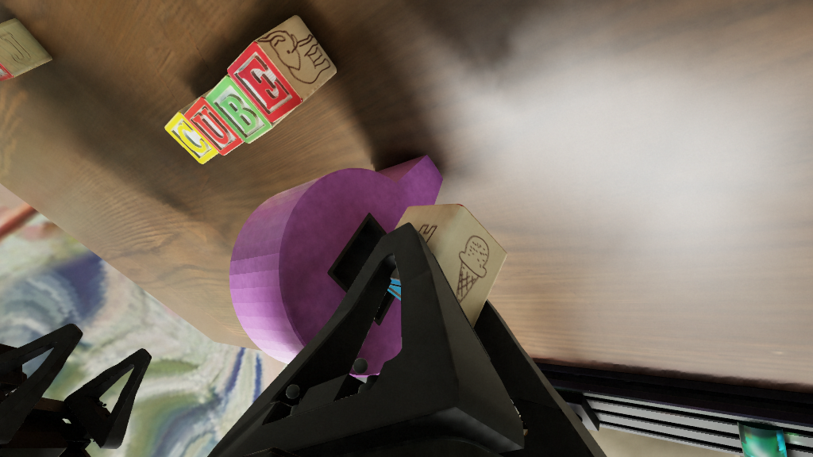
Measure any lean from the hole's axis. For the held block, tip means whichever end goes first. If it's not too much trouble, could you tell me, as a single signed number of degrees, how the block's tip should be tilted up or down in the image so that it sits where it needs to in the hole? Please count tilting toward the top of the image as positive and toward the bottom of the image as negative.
-8°
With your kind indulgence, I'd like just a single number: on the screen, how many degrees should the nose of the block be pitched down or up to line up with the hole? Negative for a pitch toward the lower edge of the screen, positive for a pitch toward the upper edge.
-8°
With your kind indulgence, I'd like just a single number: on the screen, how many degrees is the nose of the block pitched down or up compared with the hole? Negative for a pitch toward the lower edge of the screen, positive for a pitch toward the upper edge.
+8°
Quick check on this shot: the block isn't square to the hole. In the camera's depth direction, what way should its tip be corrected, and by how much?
Toward the camera, 10°
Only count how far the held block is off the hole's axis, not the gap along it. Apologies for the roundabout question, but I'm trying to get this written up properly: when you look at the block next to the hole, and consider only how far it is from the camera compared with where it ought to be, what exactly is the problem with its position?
It's too close to the camera
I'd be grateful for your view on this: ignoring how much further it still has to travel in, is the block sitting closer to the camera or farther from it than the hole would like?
closer
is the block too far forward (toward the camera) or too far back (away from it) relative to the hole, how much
too far forward, 1.4 mm
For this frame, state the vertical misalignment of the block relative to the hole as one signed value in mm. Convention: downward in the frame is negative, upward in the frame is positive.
+1.4 mm
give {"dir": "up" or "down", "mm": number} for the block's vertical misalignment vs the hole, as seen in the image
{"dir": "up", "mm": 1.4}
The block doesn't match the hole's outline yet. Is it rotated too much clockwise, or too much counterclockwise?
It's rotated too much counterclockwise.
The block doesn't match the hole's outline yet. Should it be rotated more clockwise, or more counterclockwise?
It should be rotated more clockwise.
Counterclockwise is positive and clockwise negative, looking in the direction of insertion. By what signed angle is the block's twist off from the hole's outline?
+8°
